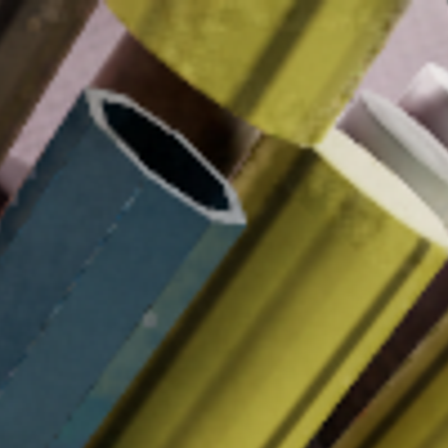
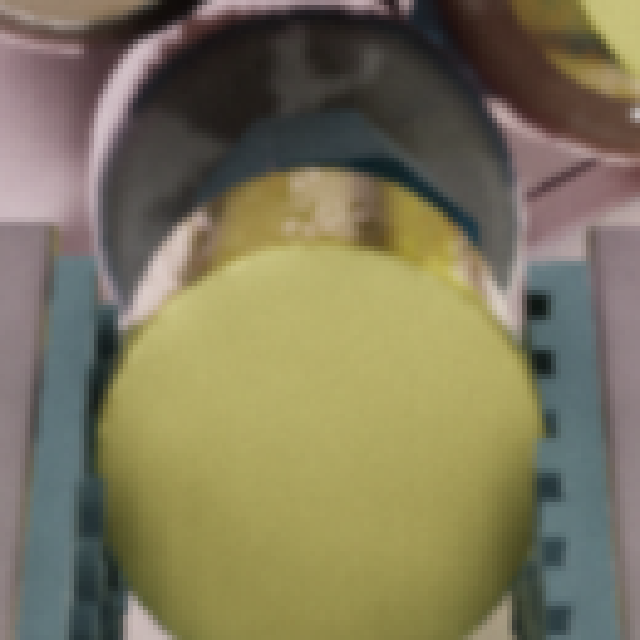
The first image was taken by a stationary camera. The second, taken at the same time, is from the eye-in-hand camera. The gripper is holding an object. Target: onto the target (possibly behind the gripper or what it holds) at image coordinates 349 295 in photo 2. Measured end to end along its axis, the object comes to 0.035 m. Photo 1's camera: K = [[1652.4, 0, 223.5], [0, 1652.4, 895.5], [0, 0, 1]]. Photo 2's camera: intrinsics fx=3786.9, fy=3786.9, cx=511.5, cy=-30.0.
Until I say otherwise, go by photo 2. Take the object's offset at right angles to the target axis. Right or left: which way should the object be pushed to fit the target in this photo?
It should be pushed to the right.

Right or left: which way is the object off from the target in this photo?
It's off to the left.

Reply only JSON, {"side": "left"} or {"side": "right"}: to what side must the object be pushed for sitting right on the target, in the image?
{"side": "right"}

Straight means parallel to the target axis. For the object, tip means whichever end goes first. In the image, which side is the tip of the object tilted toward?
Right

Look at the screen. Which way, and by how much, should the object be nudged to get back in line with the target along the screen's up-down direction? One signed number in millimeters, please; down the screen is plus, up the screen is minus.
-2 mm

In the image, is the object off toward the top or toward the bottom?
Bottom

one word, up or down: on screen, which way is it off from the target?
down
